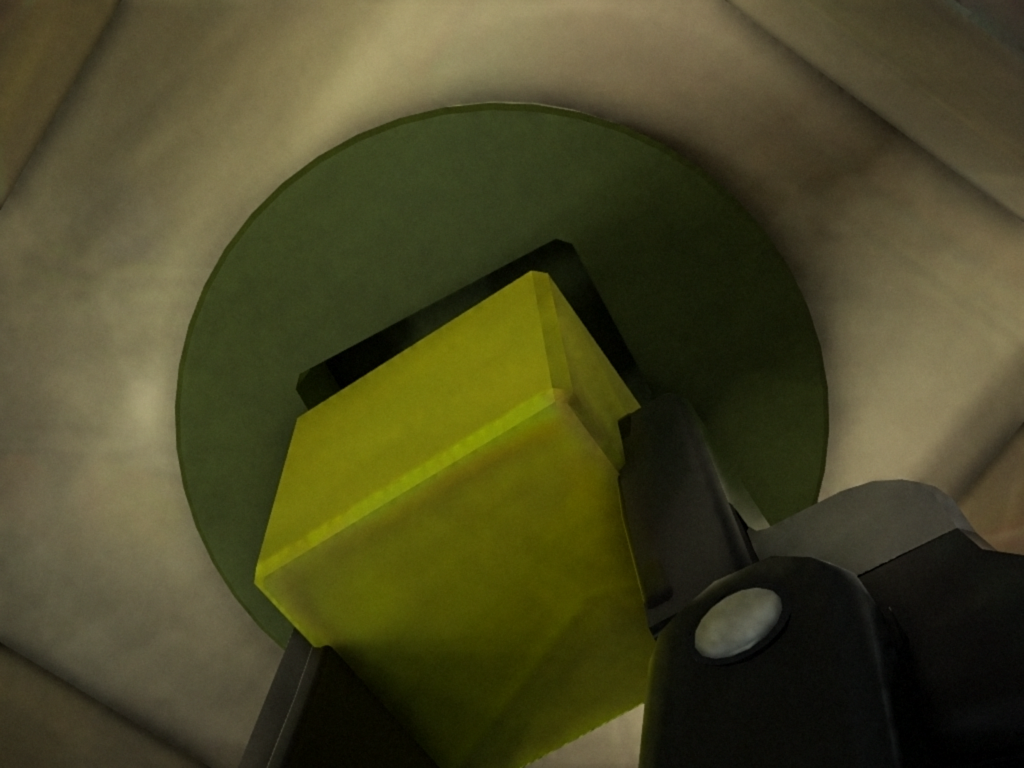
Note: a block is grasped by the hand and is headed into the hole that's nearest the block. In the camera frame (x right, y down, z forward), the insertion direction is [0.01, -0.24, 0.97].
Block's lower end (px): [496, 452]
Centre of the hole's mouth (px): [501, 440]
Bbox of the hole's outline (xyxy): [289, 231, 708, 631]
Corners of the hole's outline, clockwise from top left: [289, 379], [568, 231], [708, 499], [440, 631]
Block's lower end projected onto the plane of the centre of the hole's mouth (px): [498, 426]
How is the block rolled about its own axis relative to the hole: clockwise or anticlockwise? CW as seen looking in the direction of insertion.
Anticlockwise
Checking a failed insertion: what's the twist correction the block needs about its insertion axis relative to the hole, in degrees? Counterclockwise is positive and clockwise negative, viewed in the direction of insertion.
-5°
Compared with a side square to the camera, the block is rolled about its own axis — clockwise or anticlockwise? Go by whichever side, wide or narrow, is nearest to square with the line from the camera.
Anticlockwise
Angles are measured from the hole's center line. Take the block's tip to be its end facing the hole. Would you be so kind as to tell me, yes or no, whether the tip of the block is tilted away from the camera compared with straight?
No
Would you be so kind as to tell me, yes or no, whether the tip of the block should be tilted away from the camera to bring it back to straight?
Yes
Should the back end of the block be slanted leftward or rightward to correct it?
It should be slanted leftward.
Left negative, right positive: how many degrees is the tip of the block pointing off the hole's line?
-4°
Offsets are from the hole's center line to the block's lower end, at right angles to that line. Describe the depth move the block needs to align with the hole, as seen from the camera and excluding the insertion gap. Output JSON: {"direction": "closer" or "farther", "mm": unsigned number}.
{"direction": "farther", "mm": 1.6}
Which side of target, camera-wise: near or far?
Near.
